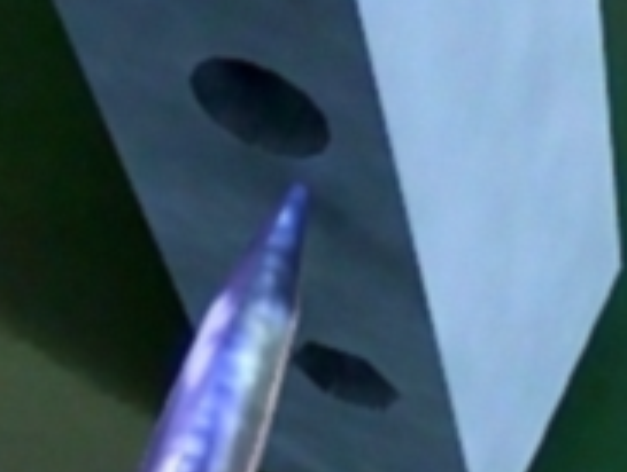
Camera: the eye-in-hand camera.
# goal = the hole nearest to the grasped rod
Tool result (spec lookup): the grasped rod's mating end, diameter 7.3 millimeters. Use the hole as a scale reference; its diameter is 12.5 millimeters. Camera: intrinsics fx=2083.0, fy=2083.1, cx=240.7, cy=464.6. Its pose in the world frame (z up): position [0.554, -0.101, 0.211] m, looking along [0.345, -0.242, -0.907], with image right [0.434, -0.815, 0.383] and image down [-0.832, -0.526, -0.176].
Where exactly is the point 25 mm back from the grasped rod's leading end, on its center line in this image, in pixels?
[208, 441]

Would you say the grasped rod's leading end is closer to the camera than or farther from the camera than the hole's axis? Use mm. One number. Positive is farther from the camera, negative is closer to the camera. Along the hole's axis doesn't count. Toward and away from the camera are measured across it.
8.2

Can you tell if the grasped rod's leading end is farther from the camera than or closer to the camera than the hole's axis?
Farther

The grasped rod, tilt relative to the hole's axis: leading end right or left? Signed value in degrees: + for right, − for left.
-7.1

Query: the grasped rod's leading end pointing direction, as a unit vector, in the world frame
[0.98, 0.10, -0.15]

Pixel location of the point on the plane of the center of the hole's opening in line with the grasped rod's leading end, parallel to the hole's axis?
[299, 186]

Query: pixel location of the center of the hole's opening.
[259, 108]

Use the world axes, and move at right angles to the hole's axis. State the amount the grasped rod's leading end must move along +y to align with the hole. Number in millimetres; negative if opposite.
7.4

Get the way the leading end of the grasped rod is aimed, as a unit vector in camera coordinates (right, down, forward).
[0.29, -0.84, 0.45]

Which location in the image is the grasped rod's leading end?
[297, 190]

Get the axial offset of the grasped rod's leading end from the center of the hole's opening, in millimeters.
0.5 mm

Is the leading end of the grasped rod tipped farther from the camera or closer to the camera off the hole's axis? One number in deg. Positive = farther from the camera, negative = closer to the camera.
7.4

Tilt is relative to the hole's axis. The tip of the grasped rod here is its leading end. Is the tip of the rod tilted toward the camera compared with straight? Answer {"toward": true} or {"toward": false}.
{"toward": false}

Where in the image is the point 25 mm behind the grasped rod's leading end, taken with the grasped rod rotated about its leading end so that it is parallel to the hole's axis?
[164, 437]

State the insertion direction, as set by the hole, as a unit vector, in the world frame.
[1.00, 0.00, 0.00]

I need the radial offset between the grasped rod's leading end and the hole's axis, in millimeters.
10.1 mm
